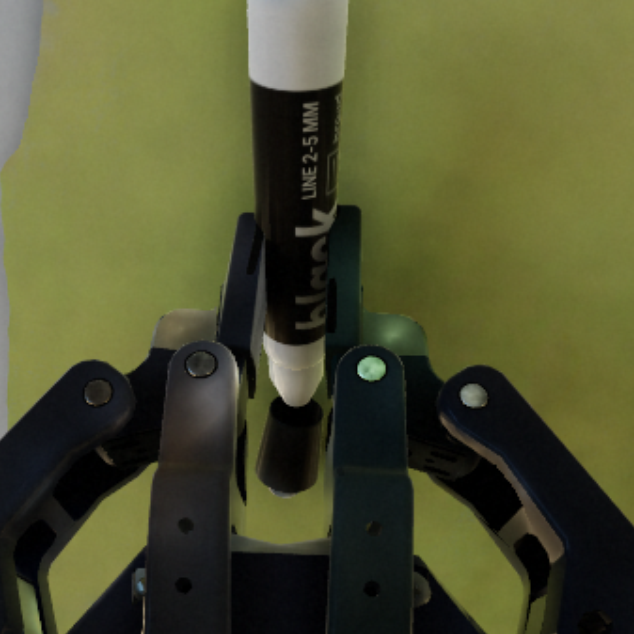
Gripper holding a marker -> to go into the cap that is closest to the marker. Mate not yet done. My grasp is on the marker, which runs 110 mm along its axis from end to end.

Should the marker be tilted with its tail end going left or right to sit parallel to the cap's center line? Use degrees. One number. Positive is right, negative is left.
+6
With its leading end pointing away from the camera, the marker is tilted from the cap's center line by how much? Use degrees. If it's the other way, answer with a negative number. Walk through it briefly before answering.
If it were straight, the marker would be seen about 54° from end-on
It's seen about 40° from end-on
Its tail end leans 54 - 40 = 14° towards the camera, so its leading end points away from the camera
So: +14
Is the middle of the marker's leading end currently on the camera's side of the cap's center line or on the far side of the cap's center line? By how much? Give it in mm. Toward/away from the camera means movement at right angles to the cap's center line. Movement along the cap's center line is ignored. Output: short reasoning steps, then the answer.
Leading end at (296, 395), cap at (296, 410)
Gap along the axis ≈ 3.0 mm
Pushed straight in, it lands at (295, 404)
Its miss has a component of 6.6 px away from the camera
Scale that way ≈ 2.16 px/mm
Offset = 6.6 / 2.16 = 3.1 mm
So: 3.1 mm to the far side
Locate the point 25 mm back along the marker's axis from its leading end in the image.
(295, 331)
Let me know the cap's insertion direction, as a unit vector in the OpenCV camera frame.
[-0.17, 0.93, 0.33]
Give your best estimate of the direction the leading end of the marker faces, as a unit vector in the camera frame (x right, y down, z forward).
[-0.05, 0.84, 0.54]
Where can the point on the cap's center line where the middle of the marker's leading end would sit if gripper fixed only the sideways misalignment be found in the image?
(297, 402)
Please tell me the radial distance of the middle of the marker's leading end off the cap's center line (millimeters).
3.1
